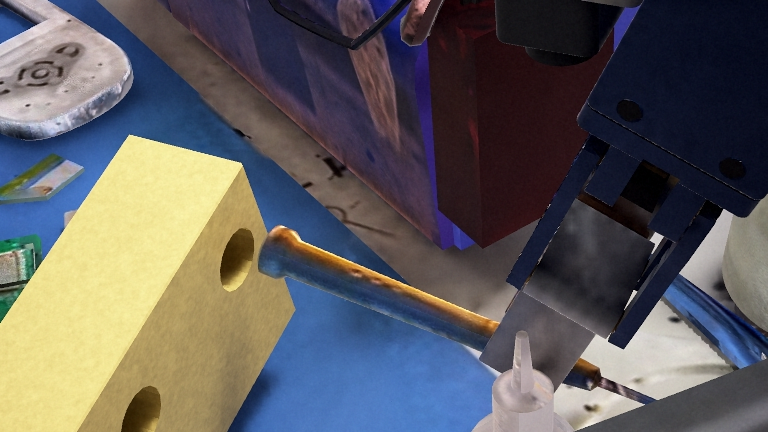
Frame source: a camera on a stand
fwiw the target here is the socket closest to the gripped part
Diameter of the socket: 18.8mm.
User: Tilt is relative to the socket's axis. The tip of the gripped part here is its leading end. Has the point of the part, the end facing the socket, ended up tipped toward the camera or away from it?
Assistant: Toward the camera

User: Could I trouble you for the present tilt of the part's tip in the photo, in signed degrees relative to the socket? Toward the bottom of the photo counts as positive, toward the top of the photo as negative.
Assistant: -6.1°

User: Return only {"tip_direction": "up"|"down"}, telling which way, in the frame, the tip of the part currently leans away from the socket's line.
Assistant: {"tip_direction": "up"}

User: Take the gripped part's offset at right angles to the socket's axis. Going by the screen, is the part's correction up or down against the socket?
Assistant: The correction is down on the screen.
